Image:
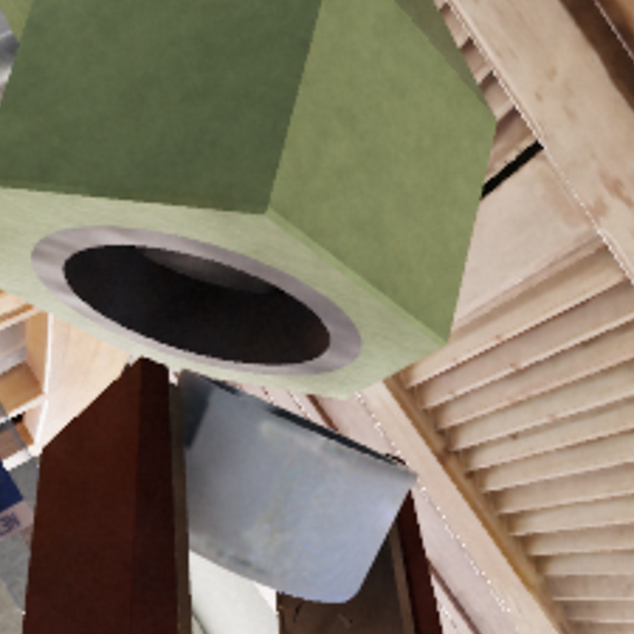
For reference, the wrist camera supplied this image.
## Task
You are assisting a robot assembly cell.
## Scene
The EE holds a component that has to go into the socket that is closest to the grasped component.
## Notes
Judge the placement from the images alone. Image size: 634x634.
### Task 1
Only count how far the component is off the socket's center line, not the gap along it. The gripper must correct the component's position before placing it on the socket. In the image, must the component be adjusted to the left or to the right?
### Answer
To the left
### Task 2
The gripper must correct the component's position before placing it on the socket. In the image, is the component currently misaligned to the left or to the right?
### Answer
To the right
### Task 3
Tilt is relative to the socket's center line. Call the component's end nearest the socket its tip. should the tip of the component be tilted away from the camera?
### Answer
yes
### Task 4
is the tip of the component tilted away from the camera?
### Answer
no
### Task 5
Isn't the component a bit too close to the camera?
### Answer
No
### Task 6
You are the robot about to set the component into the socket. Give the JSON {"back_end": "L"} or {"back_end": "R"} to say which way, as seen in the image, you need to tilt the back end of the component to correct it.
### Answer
{"back_end": "R"}
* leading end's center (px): (300, 420)
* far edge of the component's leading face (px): (299, 415)
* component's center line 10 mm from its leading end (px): (266, 495)
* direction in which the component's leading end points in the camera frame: [0.40, -0.90, -0.14]
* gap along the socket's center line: 9 mm
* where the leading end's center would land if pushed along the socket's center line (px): (318, 349)
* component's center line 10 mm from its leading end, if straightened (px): (281, 500)
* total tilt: 19.8°
